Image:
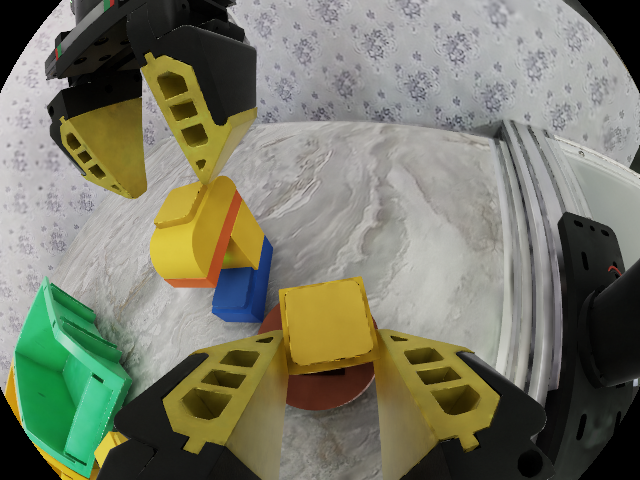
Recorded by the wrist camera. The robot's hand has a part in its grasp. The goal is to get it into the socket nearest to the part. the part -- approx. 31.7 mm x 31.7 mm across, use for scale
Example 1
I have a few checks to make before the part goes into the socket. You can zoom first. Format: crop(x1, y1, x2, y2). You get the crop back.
crop(270, 260, 430, 420)
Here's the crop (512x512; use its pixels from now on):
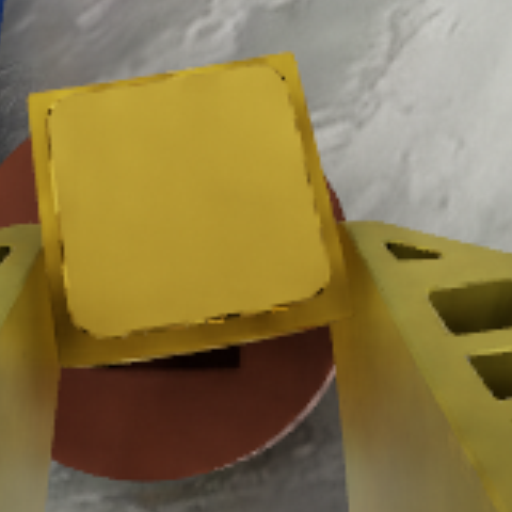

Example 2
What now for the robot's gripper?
Swing the part's back end 10° left and 6° up in the image, pivoting on its leading end. Twist it 10° clockwise, as seen from its back end. Move the part 9 mm left and 1 mm down in the image. Then push it straight in.

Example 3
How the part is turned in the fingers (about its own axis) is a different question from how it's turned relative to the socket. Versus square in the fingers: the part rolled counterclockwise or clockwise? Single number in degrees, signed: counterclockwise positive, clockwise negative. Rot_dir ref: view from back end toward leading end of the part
10

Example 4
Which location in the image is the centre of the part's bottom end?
(186, 252)

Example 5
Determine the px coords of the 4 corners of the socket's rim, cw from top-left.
(55, 187), (236, 179), (239, 368), (42, 366)

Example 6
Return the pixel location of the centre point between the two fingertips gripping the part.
(198, 254)

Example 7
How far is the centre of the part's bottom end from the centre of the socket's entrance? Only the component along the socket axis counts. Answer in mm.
9 mm

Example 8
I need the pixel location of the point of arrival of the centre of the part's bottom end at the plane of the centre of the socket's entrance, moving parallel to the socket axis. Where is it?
(195, 264)
